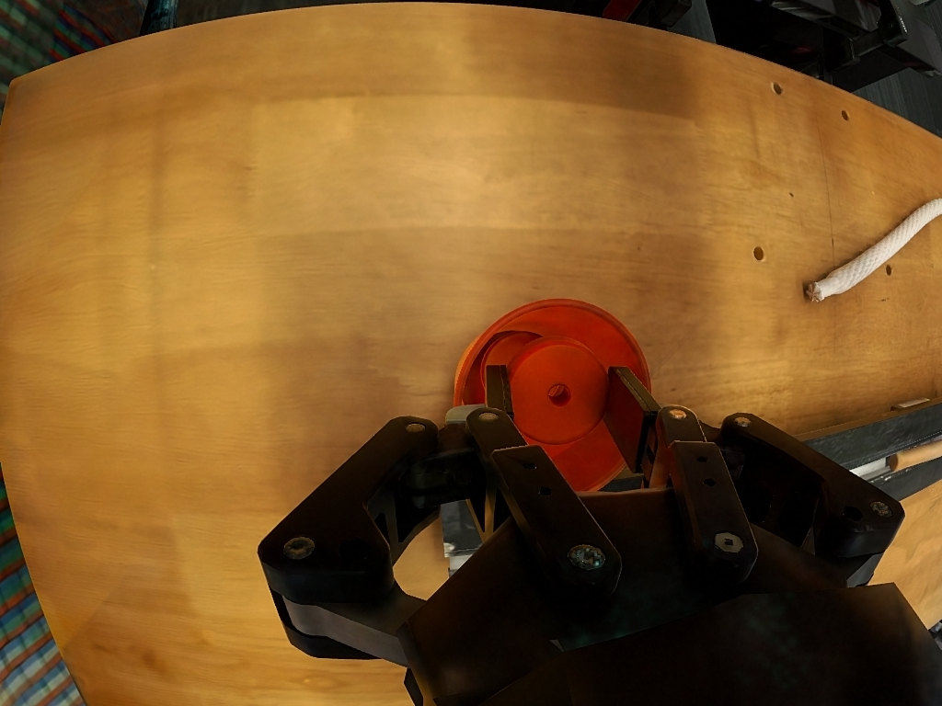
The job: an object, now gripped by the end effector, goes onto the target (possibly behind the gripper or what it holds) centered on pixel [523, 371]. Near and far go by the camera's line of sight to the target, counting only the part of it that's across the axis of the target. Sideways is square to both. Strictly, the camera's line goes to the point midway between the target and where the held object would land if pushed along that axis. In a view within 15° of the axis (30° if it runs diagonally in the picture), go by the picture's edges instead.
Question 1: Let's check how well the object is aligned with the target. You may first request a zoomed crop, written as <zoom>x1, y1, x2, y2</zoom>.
<zoom>420, 290, 640, 510</zoom>
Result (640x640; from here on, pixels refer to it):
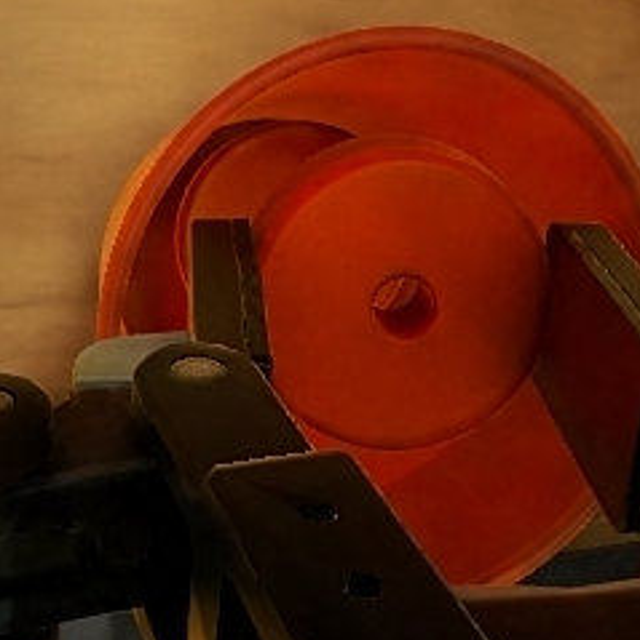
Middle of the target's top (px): (300, 238)
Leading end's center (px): (388, 281)
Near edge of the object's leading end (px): (253, 215)
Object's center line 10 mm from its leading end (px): (403, 303)
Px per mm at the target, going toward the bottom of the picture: 6.5
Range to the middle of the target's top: 21.7 cm
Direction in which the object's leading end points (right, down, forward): [-0.01, -0.18, 0.98]
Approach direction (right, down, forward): [-0.13, -0.07, 0.99]

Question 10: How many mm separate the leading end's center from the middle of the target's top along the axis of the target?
Unclear from nearly end-on: probably 24 to 47 mm. A side view would help.
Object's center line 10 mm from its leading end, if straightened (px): (412, 293)
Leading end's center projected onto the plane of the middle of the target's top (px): (304, 241)

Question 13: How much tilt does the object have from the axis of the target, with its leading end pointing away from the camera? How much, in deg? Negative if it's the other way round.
3

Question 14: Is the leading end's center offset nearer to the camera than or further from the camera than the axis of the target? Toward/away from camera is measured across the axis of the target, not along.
Further

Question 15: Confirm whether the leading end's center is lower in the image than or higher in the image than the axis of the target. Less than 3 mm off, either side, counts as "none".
none

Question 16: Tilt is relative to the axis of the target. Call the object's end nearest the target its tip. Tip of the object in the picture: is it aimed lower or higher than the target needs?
higher
